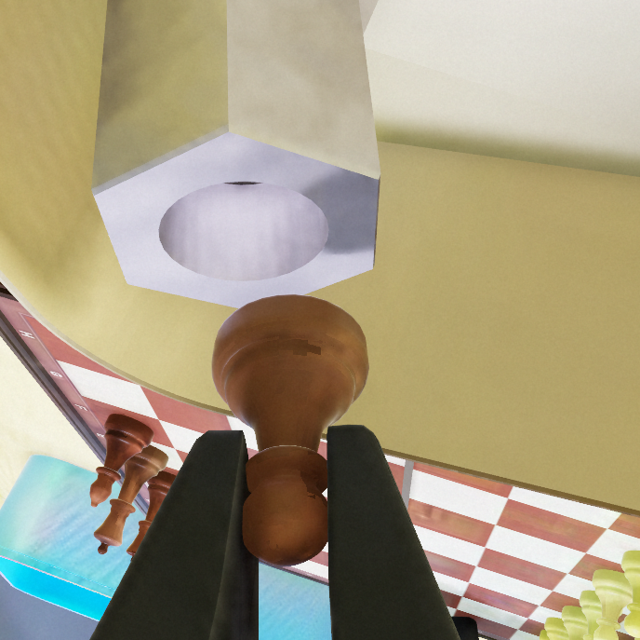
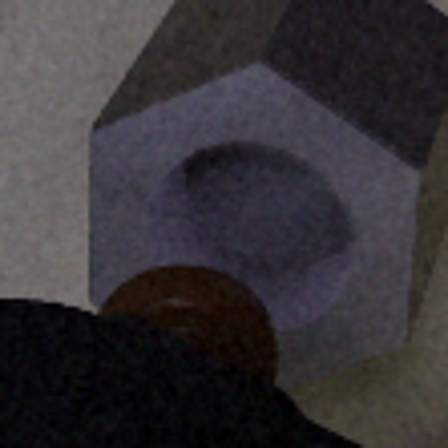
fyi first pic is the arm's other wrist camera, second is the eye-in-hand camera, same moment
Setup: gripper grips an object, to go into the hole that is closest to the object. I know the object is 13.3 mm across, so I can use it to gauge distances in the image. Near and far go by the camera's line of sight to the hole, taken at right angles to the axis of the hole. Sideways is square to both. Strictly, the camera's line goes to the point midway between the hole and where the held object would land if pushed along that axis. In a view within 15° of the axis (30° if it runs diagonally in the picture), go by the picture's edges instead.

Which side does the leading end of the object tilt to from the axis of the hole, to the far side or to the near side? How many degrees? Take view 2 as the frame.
0°

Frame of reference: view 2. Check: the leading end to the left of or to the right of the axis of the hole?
left

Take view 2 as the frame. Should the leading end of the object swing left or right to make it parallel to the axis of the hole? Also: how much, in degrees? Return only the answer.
15° right

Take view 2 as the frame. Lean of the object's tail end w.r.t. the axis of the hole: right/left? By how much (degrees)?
15° right

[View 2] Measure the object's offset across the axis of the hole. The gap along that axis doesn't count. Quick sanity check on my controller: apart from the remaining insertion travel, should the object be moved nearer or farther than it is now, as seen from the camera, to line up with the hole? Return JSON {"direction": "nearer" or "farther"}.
{"direction": "nearer"}

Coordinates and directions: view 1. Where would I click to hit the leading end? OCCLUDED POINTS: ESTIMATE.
(290, 346)

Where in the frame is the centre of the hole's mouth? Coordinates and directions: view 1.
(244, 235)

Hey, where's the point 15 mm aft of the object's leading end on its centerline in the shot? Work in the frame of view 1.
(290, 494)

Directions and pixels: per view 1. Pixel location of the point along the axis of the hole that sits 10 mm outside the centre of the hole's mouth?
(247, 329)

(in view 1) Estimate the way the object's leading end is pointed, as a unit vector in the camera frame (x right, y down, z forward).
[-0.04, -0.70, 0.71]

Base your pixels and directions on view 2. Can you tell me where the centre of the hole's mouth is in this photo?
(250, 239)

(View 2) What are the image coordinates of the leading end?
(183, 340)

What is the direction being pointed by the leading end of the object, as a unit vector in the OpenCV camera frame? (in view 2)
[-0.05, -0.58, 0.81]

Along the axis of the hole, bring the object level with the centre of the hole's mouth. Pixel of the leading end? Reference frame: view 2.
(217, 270)

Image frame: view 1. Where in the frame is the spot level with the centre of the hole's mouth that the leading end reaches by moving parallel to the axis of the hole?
(284, 236)
